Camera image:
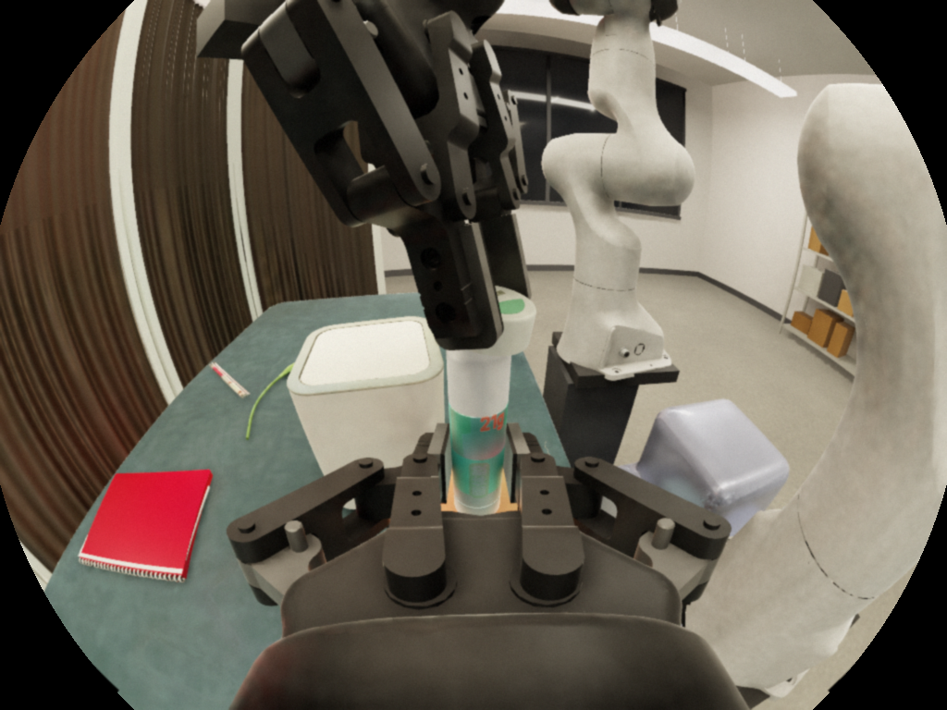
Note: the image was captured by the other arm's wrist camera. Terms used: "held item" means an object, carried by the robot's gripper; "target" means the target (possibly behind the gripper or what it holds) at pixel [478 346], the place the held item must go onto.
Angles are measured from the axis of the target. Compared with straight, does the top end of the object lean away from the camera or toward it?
toward
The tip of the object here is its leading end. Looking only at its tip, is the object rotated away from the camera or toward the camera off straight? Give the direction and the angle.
Away from the camera, 4°
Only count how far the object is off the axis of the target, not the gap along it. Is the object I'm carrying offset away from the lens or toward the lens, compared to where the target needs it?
It's offset away from the lens.
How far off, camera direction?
2.7 mm too far from the camera.
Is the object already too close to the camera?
No
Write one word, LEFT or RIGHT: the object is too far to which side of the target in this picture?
RIGHT
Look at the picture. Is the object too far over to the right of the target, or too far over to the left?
right
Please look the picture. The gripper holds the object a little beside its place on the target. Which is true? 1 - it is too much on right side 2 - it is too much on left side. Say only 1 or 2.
1
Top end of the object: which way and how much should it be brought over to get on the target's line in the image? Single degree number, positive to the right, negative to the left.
-9°
